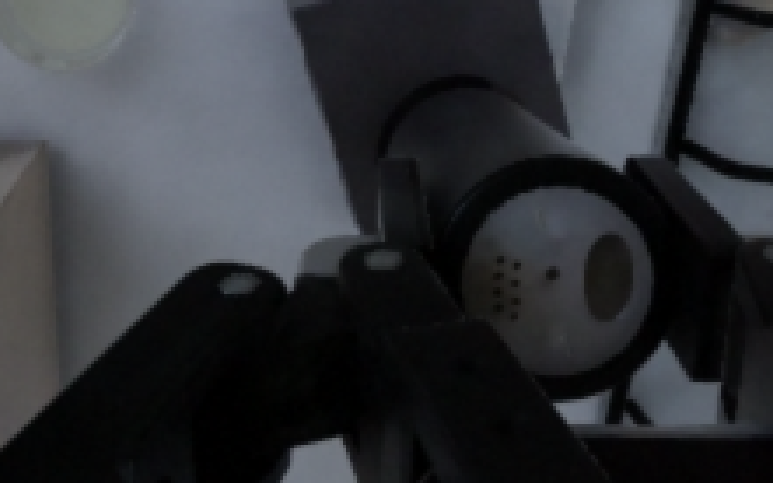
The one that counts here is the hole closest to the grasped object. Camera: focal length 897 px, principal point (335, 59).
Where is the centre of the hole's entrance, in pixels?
(457, 155)
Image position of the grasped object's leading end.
(466, 168)
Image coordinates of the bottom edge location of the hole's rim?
(455, 233)
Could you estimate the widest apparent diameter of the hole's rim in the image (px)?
166
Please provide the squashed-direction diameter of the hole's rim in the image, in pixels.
153
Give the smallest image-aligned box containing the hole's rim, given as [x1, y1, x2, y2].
[375, 74, 538, 233]
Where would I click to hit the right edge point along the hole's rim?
(538, 152)
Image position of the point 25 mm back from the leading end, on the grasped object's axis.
(482, 190)
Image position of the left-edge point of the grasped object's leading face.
(384, 169)
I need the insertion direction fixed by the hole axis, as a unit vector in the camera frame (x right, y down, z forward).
[-0.12, -0.22, 0.97]
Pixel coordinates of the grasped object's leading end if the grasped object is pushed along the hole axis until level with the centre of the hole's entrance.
(452, 150)
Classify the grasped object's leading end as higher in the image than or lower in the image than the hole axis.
Higher
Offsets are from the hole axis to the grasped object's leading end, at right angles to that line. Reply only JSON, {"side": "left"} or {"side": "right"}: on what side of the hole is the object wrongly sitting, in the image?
{"side": "left"}
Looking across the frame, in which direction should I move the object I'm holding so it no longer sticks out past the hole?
To the right.
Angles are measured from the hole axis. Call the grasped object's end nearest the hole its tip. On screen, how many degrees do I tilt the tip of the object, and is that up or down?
9°, up
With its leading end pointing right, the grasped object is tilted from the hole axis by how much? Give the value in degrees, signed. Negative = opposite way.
7
